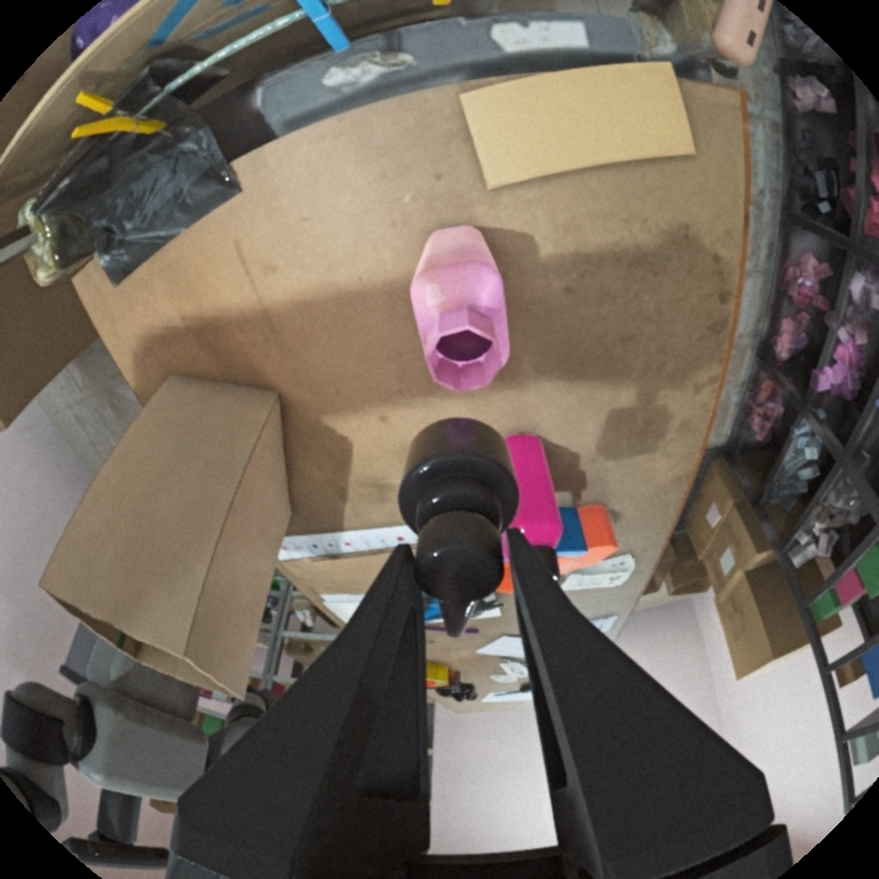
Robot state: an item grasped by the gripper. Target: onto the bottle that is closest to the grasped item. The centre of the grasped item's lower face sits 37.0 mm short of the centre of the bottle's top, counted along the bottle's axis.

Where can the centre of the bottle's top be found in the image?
(464, 360)
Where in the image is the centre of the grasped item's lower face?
(458, 465)
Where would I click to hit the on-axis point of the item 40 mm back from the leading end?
(459, 551)
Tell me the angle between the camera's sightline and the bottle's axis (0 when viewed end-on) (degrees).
30 deg
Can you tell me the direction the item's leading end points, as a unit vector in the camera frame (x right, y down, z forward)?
[0.04, -0.47, 0.88]
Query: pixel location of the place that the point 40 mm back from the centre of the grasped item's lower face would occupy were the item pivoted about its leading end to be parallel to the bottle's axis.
(459, 574)
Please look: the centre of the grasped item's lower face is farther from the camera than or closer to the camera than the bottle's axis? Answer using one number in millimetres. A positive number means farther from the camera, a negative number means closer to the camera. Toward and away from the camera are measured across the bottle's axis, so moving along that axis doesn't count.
17.9
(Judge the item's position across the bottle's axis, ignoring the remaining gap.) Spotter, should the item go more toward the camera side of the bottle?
Yes
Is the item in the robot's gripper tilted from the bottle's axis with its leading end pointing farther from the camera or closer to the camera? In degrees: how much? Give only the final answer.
Farther, 14 deg
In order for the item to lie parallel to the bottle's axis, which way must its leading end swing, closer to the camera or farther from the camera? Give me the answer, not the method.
Closer
